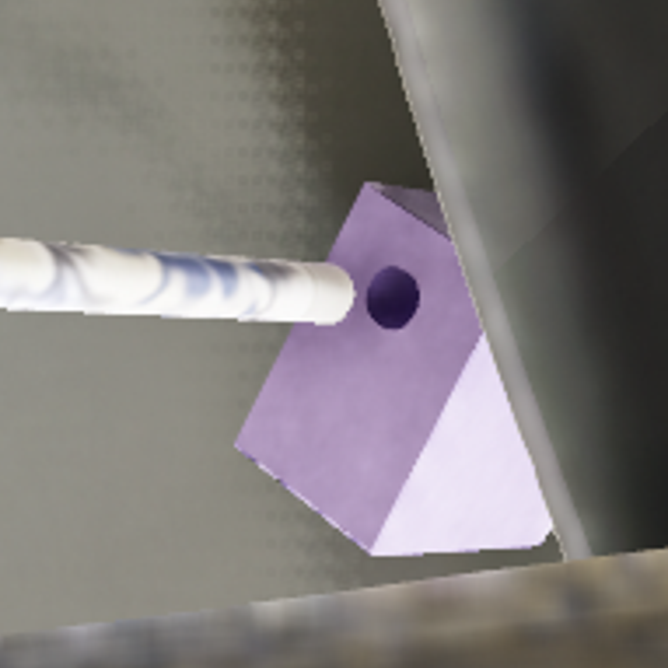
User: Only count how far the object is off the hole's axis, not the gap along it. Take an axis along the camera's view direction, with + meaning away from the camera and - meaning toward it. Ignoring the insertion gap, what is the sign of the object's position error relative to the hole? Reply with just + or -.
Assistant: +

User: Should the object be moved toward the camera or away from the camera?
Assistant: toward the camera
